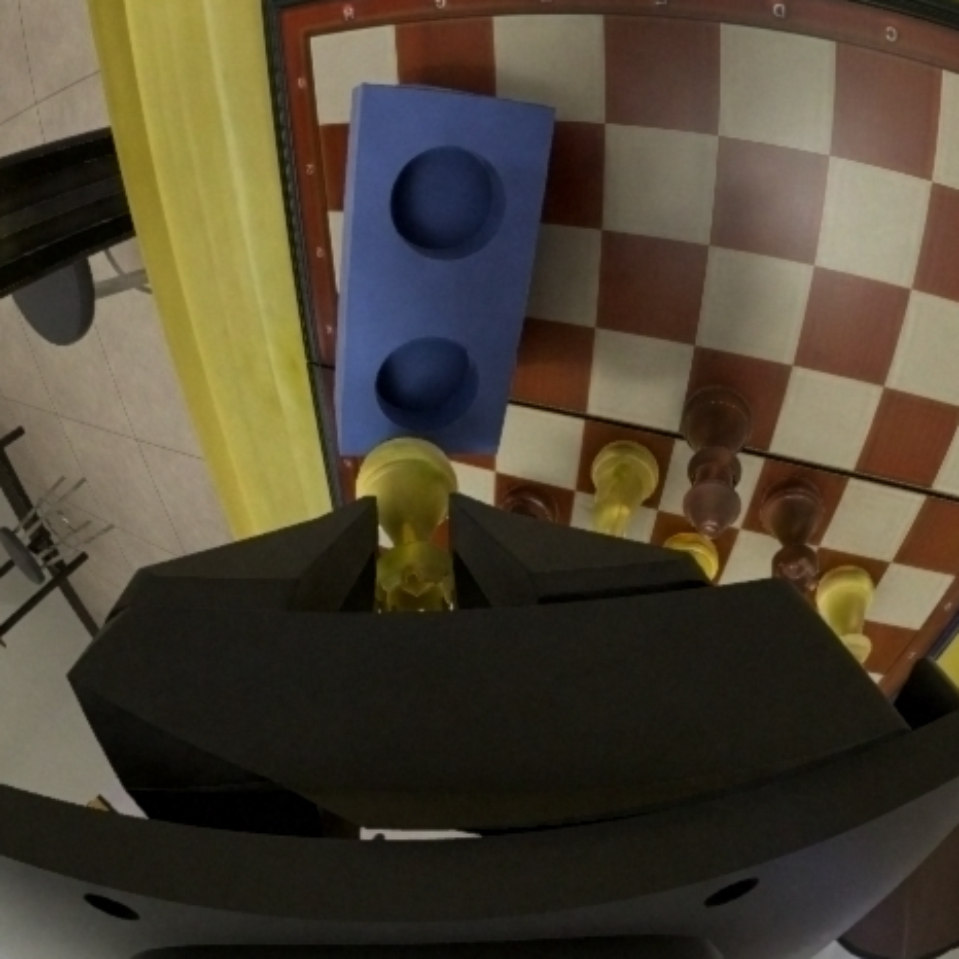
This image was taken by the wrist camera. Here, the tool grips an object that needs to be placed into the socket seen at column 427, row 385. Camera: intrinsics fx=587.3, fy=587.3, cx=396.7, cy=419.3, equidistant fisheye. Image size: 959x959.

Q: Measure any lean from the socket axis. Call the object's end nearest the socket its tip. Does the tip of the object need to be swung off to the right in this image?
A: No.
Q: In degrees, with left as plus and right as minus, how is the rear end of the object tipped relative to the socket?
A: +6°
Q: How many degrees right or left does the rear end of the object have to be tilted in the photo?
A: 6° right.
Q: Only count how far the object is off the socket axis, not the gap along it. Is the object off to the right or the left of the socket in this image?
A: The left
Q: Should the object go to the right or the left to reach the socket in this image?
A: The right
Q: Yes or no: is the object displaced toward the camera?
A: No
